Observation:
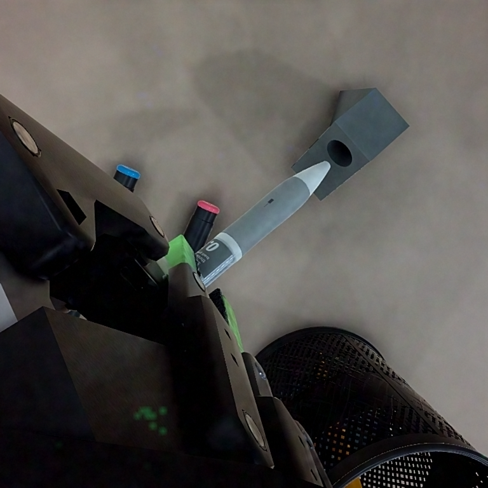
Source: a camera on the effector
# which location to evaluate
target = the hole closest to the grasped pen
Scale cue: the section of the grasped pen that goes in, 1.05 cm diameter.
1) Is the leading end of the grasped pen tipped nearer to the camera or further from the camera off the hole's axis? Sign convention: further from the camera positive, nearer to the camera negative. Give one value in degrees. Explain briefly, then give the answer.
Leading end at (327, 164)
50 mm back along its center line: (231, 244)
If it were straight, that would be at (232, 245)
The difference has a component of 0.2 px further from the camera
At about 1.23 px/mm, that's 0.2 / 1.23 = 0.2 mm
Its back end leans asin(0.2 / 50) = 0° that way
=> 0
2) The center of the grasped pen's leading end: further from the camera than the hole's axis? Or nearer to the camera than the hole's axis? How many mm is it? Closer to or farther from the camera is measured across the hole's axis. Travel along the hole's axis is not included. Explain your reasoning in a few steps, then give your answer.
Leading end at (327, 164), hole at (339, 153)
Gap along the axis ≈ 5.1 mm
Pushed straight in, it lands at (335, 157)
Its miss has a component of 5.2 px further from the camera
Scale that way ≈ 1.72 px/mm
Offset = 5.2 / 1.72 = 3.0 mm
=> Further, 3.0 mm
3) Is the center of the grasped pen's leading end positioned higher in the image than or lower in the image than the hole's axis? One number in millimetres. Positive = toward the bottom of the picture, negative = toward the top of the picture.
0.2
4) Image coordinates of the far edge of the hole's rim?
(332, 159)
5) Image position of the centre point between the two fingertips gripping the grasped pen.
(176, 290)
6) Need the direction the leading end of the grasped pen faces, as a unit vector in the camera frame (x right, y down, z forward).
[0.69, -0.59, 0.42]
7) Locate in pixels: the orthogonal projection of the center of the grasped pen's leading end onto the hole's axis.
(330, 161)
